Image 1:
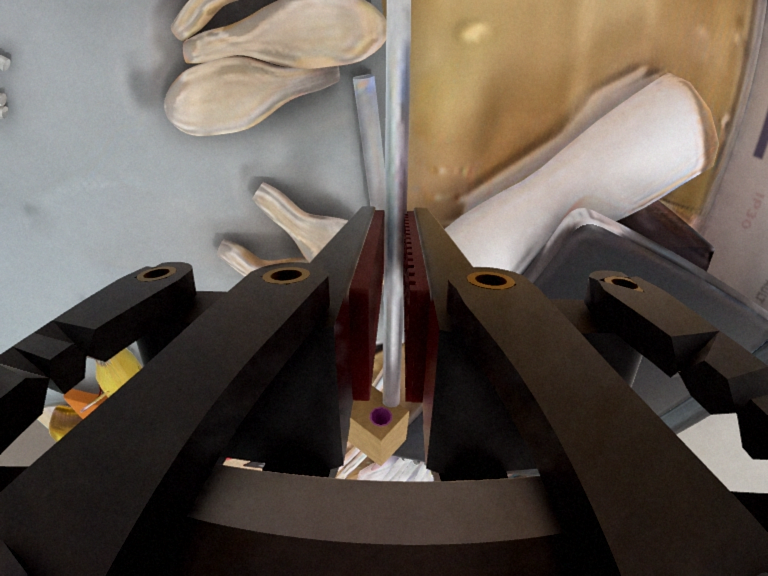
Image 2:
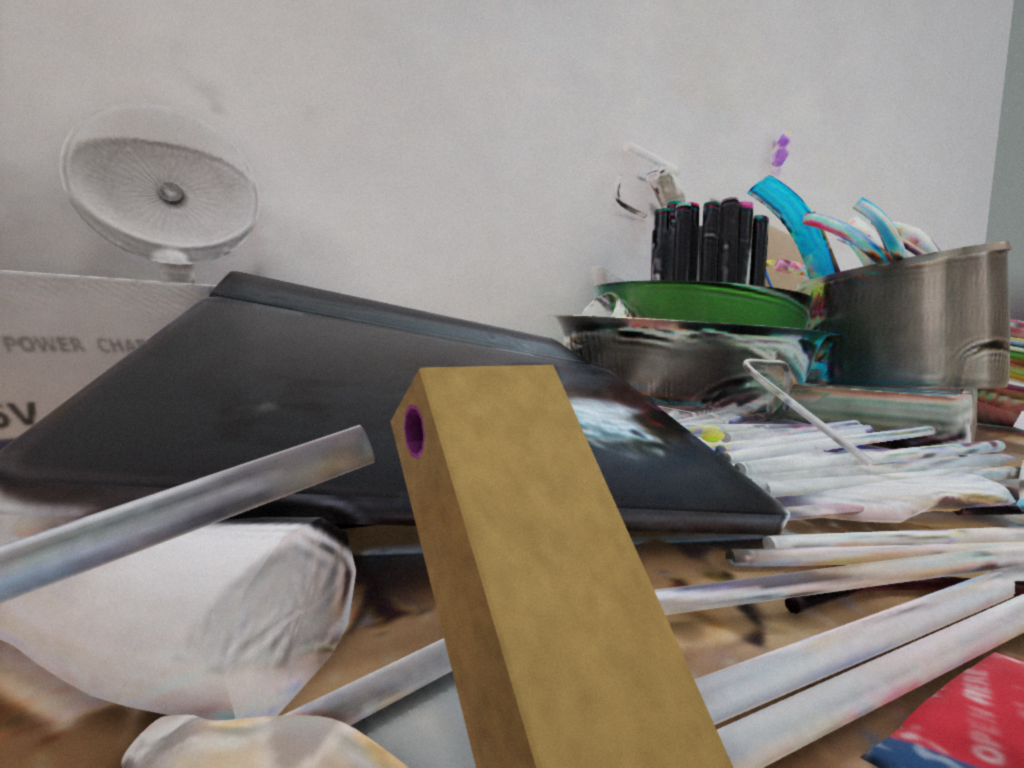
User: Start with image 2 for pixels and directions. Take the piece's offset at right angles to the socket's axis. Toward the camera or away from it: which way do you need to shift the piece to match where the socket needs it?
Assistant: Toward
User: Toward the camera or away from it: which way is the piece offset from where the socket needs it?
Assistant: Away
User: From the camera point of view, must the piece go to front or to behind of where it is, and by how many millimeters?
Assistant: To front, 5 mm
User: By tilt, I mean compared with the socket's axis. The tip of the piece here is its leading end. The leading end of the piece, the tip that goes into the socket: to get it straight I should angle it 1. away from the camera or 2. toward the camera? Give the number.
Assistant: 1
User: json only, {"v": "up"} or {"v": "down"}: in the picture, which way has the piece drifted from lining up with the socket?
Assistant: {"v": "down"}
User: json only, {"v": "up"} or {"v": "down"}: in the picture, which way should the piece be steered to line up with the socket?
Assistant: {"v": "up"}
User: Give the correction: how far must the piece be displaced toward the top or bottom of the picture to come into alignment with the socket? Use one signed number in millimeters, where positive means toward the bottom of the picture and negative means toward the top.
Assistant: -1 mm
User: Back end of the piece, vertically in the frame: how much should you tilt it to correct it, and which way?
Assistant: 13.9°, up
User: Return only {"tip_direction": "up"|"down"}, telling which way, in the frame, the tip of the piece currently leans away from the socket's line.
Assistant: {"tip_direction": "up"}
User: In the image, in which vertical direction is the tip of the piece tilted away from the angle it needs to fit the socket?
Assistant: Up
